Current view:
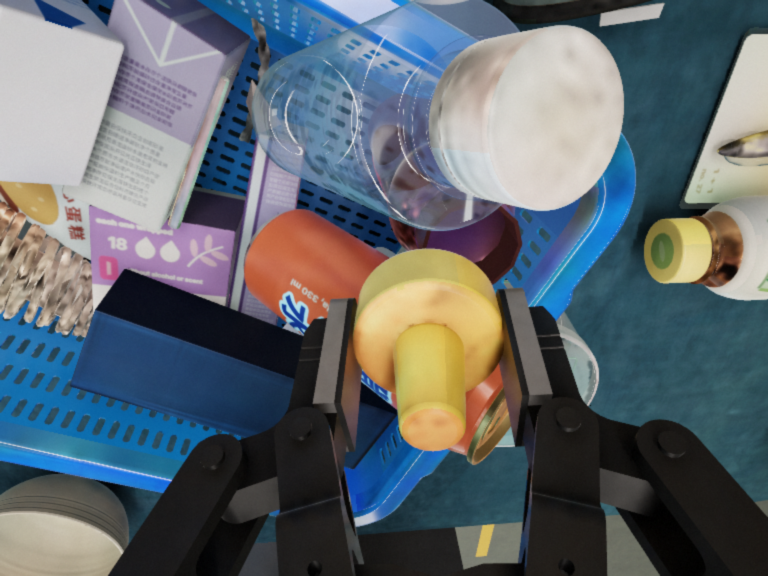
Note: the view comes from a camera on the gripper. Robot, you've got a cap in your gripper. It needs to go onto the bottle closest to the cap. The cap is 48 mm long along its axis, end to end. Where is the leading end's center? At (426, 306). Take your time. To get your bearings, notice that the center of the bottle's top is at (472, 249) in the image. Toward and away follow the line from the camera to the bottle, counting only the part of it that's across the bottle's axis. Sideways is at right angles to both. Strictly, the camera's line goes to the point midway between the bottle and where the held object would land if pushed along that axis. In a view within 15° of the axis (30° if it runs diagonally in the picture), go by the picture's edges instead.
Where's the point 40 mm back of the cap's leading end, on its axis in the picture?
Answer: (431, 405)
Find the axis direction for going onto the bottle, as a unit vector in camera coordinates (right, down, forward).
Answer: [-0.08, -0.54, 0.84]
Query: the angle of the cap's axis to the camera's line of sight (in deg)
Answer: 35°
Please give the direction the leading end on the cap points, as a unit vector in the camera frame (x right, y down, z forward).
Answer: [0.04, -0.53, 0.84]
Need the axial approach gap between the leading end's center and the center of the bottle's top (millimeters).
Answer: 27.3 mm
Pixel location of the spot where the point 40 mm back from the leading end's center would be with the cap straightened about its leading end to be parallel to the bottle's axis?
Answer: (452, 406)
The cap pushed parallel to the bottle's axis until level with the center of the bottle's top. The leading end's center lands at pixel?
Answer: (414, 261)
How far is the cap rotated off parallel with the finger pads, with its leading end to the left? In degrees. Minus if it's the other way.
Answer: 0
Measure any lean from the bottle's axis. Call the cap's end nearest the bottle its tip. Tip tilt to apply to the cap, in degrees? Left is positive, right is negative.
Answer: +6°
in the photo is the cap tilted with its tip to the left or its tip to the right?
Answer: right
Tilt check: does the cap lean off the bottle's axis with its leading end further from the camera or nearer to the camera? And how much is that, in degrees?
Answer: Further, 3°
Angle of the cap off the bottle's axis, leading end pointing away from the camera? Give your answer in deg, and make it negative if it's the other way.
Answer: 3
